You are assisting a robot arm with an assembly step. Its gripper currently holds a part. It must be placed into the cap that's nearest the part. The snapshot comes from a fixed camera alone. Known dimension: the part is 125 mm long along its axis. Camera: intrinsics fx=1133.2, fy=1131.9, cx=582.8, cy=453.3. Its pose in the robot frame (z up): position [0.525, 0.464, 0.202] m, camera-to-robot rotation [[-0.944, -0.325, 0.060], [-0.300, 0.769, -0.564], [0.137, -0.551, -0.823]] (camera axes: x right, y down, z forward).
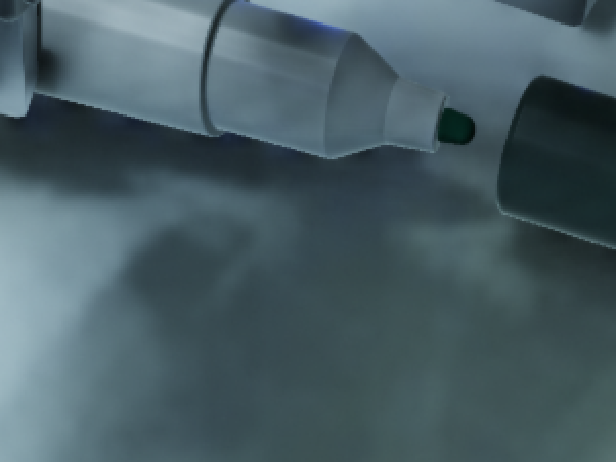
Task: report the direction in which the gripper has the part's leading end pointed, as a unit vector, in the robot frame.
[-0.99, -0.11, -0.04]
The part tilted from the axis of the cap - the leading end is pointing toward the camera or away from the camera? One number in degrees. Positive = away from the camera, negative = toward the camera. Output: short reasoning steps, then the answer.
Leading end at (474, 133)
50 mm back along its center line: (65, 19)
If it were straight, that would be at (92, 10)
The difference has a component of 28.6 px toward the camera
At about 4.92 px/mm, that's 28.6 / 4.92 = 5.8 mm
Its rear end leans asin(5.8 / 50) = 7° that way, so its leading end points away from the camera
Answer: 7
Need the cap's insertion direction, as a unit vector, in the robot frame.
[-1.00, 0.00, 0.01]
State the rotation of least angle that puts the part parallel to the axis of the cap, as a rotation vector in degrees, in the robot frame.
[0, 3, -6]
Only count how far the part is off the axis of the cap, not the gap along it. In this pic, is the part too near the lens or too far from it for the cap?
Too near
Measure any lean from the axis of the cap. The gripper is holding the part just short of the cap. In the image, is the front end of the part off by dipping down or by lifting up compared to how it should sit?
up
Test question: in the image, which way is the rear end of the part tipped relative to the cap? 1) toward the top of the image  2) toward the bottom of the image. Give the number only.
2
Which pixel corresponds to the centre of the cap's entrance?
(519, 143)
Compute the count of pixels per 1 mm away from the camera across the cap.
1.6
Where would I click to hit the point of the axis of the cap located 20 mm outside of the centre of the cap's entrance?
(366, 94)
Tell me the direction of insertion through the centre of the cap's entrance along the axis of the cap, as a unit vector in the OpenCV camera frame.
[0.94, 0.32, -0.07]
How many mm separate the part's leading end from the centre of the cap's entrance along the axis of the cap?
5.2 mm
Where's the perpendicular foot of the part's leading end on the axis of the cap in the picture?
(479, 130)
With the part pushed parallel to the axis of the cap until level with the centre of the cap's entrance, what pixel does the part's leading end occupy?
(515, 146)
